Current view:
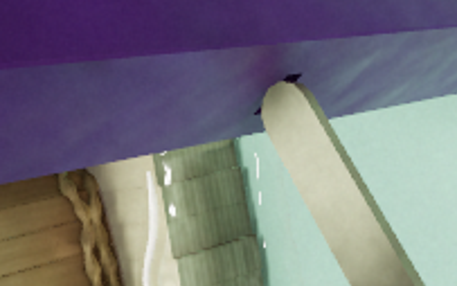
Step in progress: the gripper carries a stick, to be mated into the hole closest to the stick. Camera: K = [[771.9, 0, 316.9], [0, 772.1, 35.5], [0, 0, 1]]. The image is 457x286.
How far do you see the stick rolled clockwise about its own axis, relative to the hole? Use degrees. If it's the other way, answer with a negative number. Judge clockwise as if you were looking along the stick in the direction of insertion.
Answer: 5

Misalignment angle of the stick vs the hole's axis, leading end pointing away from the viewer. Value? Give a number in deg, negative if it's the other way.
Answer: 0

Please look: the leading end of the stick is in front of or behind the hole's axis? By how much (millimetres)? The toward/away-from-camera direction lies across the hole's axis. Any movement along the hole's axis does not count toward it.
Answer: in front, 5.0 mm

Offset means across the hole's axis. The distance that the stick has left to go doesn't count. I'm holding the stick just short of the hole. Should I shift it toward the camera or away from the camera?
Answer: I should shift it away from the camera.

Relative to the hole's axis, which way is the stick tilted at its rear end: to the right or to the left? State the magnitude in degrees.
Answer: right, 1 degree

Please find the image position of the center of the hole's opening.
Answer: [277, 94]

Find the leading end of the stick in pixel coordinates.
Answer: [274, 86]

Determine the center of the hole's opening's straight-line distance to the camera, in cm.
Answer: 12.1 cm

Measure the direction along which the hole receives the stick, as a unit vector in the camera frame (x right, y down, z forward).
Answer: [-0.47, -0.79, 0.40]

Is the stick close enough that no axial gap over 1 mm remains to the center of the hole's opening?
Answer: yes

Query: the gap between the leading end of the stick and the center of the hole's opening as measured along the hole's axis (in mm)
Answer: 0.6 mm

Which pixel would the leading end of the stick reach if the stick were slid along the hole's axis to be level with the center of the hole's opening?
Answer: [272, 83]

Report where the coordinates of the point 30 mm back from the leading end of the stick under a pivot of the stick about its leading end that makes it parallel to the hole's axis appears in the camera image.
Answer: [374, 267]
